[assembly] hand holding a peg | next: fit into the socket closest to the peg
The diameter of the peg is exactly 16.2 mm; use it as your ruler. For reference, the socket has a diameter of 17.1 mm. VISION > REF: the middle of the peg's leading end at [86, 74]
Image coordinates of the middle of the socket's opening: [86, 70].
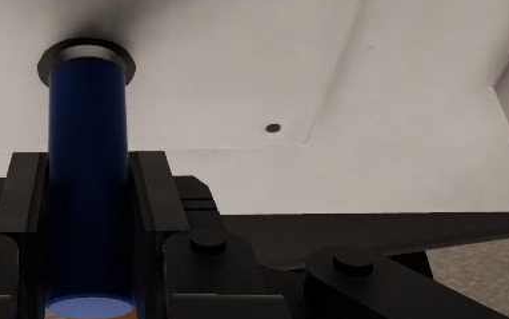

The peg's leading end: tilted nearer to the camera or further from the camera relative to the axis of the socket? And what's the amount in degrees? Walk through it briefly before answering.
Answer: Leading end at [86, 74]
30 mm back along its center line: [88, 208]
If it were straight, that would be at [88, 199]
The difference has a component of 10.5 px further from the camera
At about 2.6 px/mm, that's 10.5 / 2.6 = 4.0 mm
Its back end leans asin(4.0 / 30) = 8° that way, so its leading end points nearer to the camera
Final answer: 8° nearer

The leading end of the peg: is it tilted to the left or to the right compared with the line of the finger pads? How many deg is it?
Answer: 0°

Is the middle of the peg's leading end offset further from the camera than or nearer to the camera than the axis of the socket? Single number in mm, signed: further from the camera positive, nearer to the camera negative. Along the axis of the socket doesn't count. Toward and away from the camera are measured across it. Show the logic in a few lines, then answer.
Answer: Leading end at [86, 74], socket at [86, 70]
Gap along the axis ≈ 3.7 mm
Pushed straight in, it lands at [86, 61]
Its miss has a component of 8.8 px nearer to the camera
Scale that way ≈ 2.86 px/mm
Offset = 8.8 / 2.86 = 3.1 mm
Final answer: -3.1

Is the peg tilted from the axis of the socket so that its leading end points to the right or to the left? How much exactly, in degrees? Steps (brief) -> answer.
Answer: Leading end at [86, 74]
30 mm back along its center line: [88, 208]
If it were straight, that would be at [88, 199]
The difference has a component of 0.1 px to the right
At about 5.21 px/mm, that's 0.1 / 5.21 = 0.0 mm
Its back end leans asin(0.0 / 30) = 0° that way
Final answer: 0°

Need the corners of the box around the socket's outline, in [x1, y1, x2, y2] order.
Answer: [47, 44, 125, 93]

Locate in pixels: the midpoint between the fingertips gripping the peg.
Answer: [88, 215]

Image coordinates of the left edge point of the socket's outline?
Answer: [47, 70]

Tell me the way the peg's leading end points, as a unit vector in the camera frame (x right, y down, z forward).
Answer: [-0.01, -0.83, 0.55]

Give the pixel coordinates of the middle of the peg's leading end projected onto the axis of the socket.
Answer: [86, 83]
